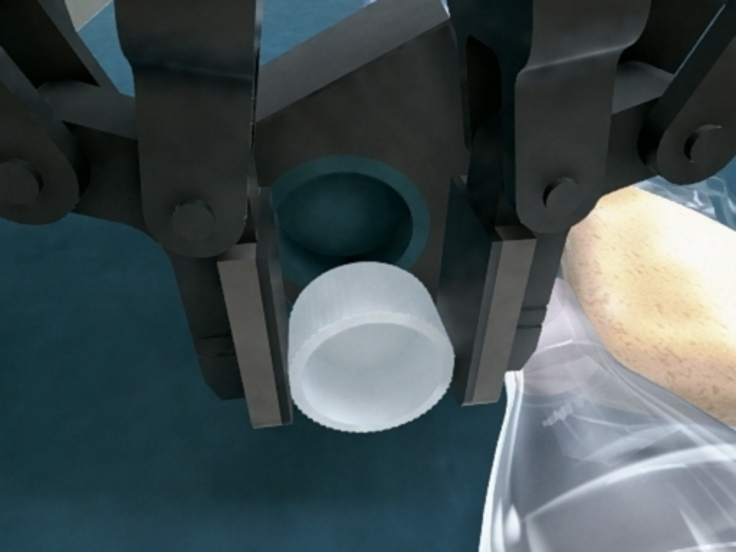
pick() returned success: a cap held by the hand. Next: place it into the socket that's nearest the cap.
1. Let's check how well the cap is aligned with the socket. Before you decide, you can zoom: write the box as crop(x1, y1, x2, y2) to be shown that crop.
crop(200, 100, 610, 510)
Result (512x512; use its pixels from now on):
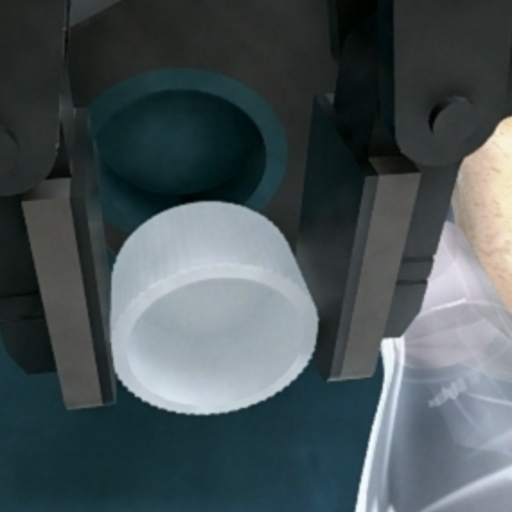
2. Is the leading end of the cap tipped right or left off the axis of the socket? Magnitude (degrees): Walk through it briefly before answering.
Leading end at (202, 271)
10 mm back along its center line: (209, 311)
If it were straight, that would be at (206, 318)
The difference has a component of 4.2 px right
At about 6.3 px/mm, that's 4.2 / 6.3 = 0.7 mm
Its rear end leans asin(0.7 / 10) = 4° that way, so its leading end points left
Answer: 4° left
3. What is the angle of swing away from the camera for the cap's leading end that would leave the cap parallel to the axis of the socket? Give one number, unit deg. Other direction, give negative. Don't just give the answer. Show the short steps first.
Leading end at (202, 271)
10 mm back along its center line: (209, 311)
If it were straight, that would be at (206, 318)
The difference has a component of 5.9 px towards the camera
At about 3.9 px/mm, that's 5.9 / 3.9 = 1.5 mm
Its rear end leans asin(1.5 / 10) = 9° that way, so its leading end points away from the camera
Answer: -9
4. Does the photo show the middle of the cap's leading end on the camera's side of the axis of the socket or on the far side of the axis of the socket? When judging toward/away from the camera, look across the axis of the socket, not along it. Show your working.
Leading end at (202, 271), socket at (179, 164)
Gap along the axis ≈ 23.7 mm
Pushed straight in, it lands at (195, 182)
Its miss has a component of 18.4 px away from the camera
Scale that way ≈ 3.97 px/mm
Offset = 18.4 / 3.97 = 4.6 mm
Answer: Far side
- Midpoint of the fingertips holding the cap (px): (213, 318)
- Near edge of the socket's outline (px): (173, 89)
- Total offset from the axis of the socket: 5.5 mm
